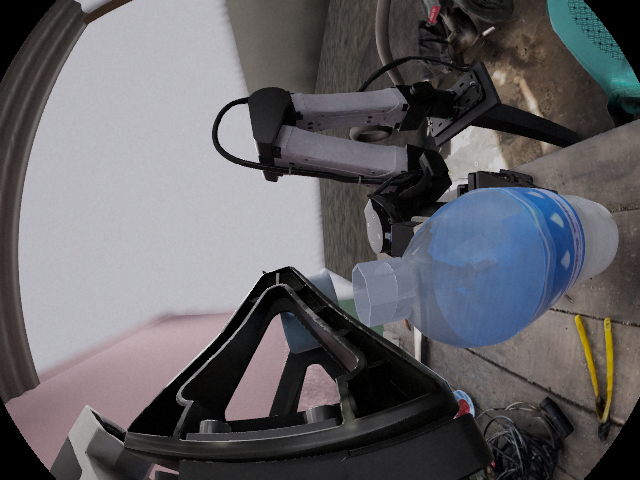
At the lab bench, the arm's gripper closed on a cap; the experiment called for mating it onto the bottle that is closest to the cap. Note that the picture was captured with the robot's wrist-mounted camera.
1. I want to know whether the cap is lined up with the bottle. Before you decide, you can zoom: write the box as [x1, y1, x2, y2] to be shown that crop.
[260, 230, 410, 380]
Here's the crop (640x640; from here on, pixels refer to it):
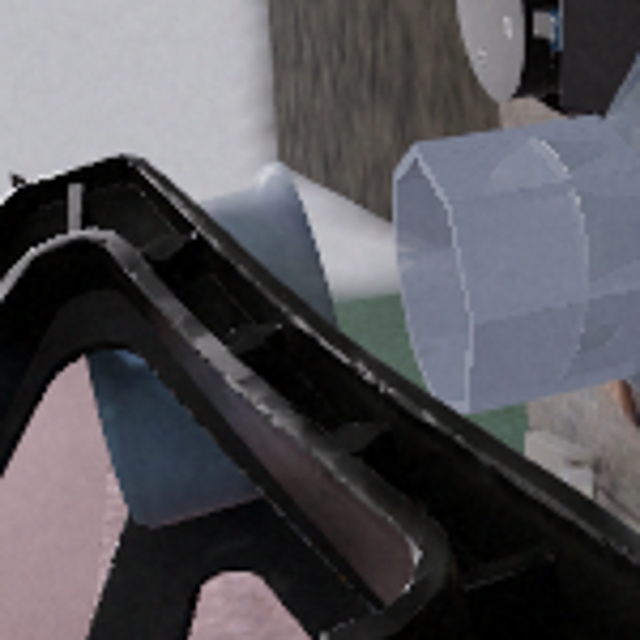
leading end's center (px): (314, 324)
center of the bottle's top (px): (427, 283)
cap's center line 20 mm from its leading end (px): (115, 368)
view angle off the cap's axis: 83°
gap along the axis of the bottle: 11 mm
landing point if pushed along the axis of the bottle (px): (425, 306)
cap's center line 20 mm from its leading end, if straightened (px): (111, 349)
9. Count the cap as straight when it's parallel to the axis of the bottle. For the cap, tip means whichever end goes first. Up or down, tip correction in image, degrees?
Down 5°
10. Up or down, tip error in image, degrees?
Up 5°
